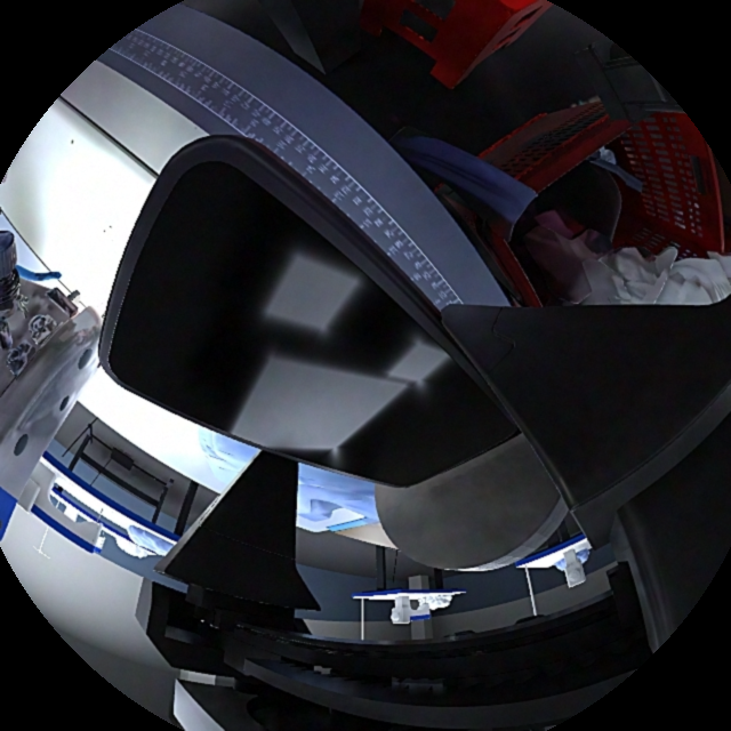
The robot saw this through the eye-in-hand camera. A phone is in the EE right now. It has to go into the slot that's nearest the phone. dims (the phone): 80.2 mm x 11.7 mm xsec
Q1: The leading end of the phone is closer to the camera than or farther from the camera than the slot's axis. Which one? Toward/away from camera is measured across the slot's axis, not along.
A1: closer
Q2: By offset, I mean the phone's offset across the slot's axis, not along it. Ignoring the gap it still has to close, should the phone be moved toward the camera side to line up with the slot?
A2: No
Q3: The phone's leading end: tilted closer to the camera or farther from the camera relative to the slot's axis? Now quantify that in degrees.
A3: 10° farther
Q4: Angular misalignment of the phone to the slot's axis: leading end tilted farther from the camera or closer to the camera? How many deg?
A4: 10° farther
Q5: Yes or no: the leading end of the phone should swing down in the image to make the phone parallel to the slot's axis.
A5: yes
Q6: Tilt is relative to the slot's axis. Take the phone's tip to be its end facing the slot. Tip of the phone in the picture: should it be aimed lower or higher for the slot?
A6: lower
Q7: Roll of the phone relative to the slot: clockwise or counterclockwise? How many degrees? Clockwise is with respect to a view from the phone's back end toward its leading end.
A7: 2° counterclockwise
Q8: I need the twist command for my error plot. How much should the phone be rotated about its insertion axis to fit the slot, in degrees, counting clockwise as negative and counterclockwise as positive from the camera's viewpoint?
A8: -2°
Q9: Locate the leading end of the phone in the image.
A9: (459,454)
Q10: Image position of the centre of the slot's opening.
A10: (458,454)
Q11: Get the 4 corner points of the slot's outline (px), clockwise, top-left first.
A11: (401,469), (517,409), (527,430), (402,489)
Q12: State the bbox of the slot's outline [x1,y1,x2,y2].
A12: [401, 409, 527, 489]
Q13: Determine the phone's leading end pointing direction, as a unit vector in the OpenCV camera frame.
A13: [0.67, 0.45, 0.60]
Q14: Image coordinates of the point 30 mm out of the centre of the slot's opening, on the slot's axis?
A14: (430,432)
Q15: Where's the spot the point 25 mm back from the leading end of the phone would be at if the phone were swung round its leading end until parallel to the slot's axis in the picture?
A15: (435,436)
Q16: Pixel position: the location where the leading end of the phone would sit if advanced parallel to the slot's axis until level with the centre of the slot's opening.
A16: (464,458)
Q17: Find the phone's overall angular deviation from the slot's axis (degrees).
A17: 11
